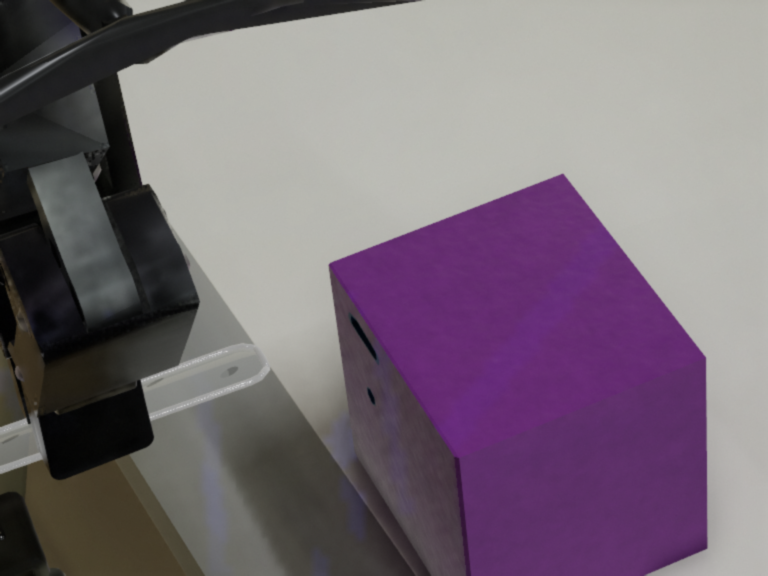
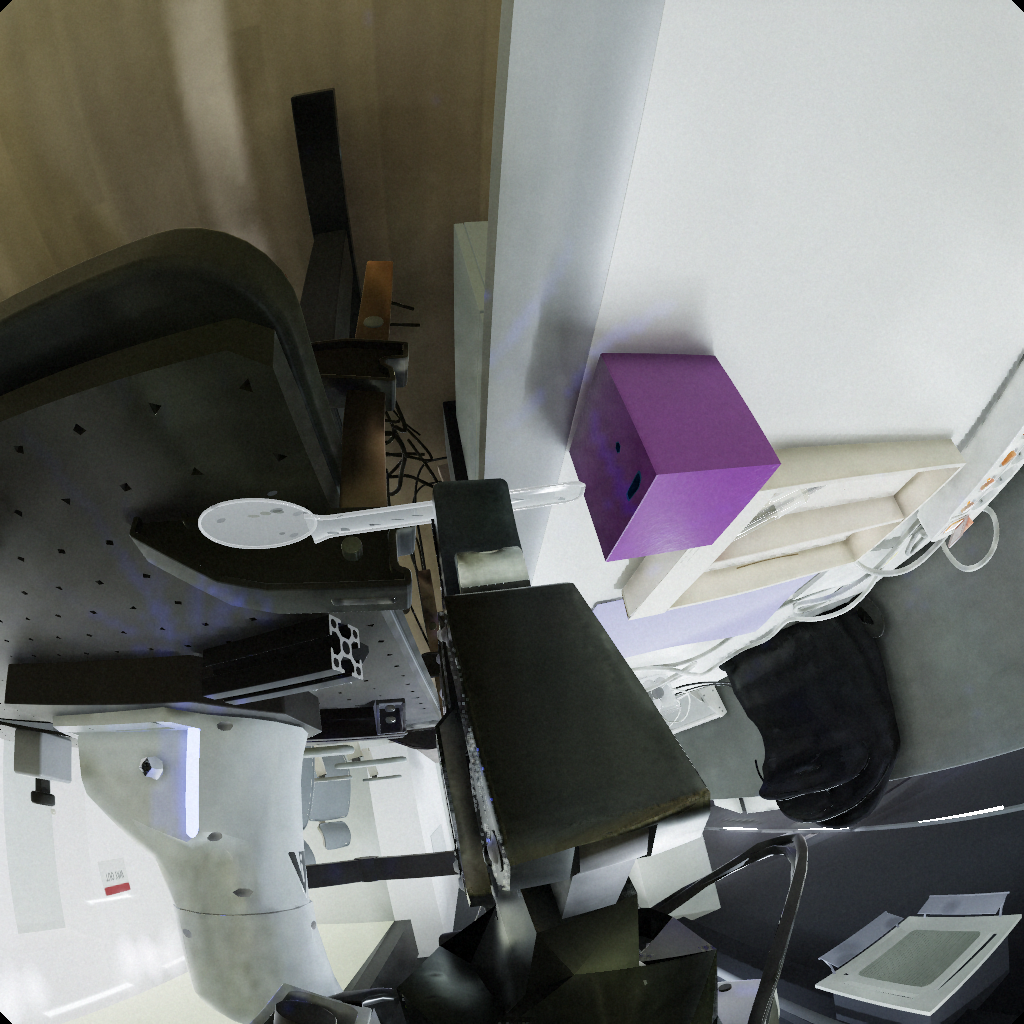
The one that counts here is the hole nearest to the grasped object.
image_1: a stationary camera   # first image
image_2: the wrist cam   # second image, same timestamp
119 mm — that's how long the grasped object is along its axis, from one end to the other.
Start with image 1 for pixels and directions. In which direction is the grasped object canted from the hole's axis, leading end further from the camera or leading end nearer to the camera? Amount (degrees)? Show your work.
Leading end at (264, 355)
30 mm back along its center line: (120, 408)
If it were straight, that would be at (121, 411)
The difference has a component of 0.1 px nearer to the camera
At about 0.73 px/mm, that's 0.1 / 0.73 = 0.1 mm
Its rear end leans asin(0.1 / 30) = 0° that way
So: 0°
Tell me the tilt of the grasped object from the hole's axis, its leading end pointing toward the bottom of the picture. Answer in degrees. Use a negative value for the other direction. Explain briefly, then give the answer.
Leading end at (264, 355)
30 mm back along its center line: (120, 408)
If it were straight, that would be at (121, 411)
The difference has a component of 2.9 px toward the top of the picture
At about 5.21 px/mm, that's 2.9 / 5.21 = 0.6 mm
Its rear end leans asin(0.6 / 30) = 1° that way, so its leading end points toward the bottom of the picture
So: 1
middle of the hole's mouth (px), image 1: (363, 336)
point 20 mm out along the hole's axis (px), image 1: (269, 372)
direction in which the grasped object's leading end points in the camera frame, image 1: [0.91, -0.33, 0.25]
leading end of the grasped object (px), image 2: (583, 491)
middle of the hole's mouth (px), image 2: (634, 487)
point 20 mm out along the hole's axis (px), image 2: (578, 493)
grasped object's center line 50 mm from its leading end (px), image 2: (423, 510)
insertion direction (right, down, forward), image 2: [0.97, -0.11, 0.21]
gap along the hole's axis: 19.6 mm
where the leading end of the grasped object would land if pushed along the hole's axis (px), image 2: (638, 486)
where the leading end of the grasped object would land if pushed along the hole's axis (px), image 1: (355, 320)
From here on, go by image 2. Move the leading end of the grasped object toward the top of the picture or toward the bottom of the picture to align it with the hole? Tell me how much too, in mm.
down, 0.3 mm
